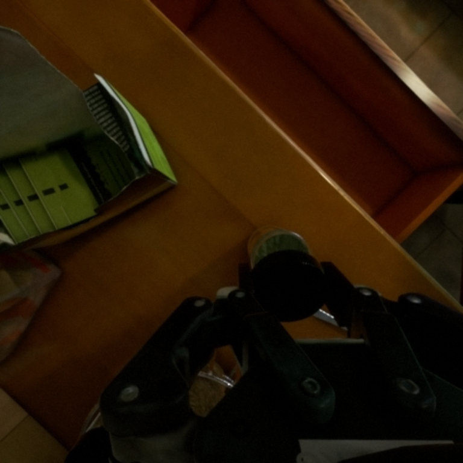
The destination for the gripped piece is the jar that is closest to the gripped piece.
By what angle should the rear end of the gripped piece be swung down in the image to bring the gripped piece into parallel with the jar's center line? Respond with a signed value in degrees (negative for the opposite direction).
-25
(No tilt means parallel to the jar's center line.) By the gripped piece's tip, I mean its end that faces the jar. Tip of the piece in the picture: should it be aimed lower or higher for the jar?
lower
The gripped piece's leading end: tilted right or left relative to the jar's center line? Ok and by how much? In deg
left, 1°
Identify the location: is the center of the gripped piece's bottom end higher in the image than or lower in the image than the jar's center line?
lower
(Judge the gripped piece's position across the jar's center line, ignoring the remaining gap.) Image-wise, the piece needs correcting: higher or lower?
Higher
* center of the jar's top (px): [282, 261]
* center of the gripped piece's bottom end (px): [286, 280]
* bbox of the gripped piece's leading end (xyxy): [249, 249, 323, 308]
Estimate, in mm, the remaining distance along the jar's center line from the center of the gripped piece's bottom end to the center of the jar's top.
Unclear when looking along the axis: probably 8 to 27 mm. A side view would settle it.
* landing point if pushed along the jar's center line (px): [280, 272]
